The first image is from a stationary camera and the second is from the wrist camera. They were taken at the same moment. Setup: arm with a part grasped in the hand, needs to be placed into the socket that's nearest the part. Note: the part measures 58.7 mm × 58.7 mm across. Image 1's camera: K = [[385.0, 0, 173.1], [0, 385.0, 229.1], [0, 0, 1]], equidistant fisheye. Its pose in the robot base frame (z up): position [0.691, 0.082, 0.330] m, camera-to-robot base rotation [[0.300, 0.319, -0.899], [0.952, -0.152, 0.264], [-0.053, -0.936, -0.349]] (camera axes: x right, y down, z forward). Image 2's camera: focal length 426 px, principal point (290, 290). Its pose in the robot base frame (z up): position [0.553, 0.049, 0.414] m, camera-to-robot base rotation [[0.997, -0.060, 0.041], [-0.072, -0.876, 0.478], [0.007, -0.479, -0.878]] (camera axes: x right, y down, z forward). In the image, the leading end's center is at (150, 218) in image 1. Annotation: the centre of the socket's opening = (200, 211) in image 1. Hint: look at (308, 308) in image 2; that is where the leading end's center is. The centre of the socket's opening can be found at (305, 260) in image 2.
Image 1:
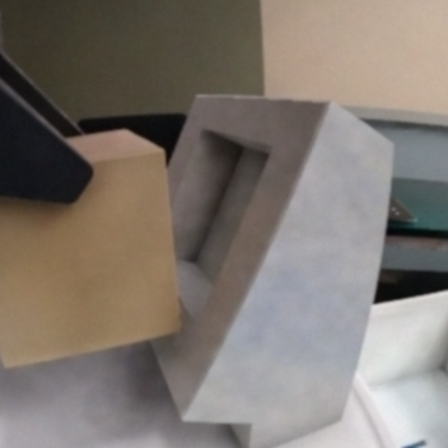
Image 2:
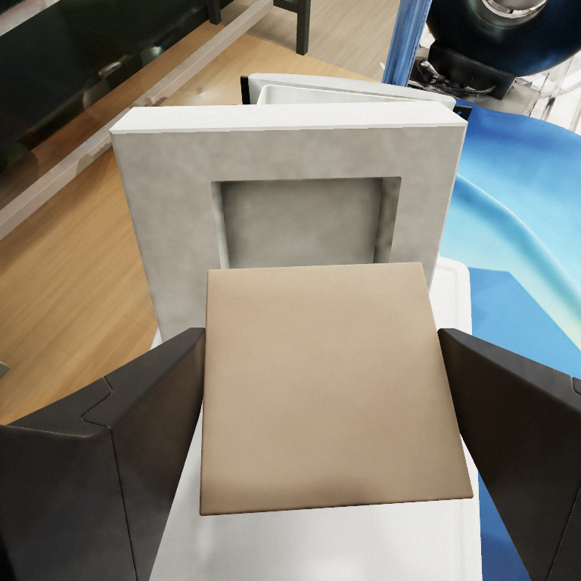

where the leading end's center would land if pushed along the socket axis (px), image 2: (305, 280)
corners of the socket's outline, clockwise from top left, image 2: (210, 181), (401, 176), (380, 322), (228, 327)
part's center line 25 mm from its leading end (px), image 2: (315, 383)
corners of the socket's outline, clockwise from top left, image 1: (203, 128), (273, 146), (195, 323), (153, 252)
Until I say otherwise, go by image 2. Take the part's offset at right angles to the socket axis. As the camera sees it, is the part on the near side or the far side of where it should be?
the far side
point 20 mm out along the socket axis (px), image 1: (150, 194)
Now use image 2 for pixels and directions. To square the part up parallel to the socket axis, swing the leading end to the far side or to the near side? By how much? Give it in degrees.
far side, 28°
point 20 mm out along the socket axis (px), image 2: (310, 294)
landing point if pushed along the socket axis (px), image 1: (191, 231)
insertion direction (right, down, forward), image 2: [-0.04, -0.59, 0.81]
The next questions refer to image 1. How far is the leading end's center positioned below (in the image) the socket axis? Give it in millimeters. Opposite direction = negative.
8.2
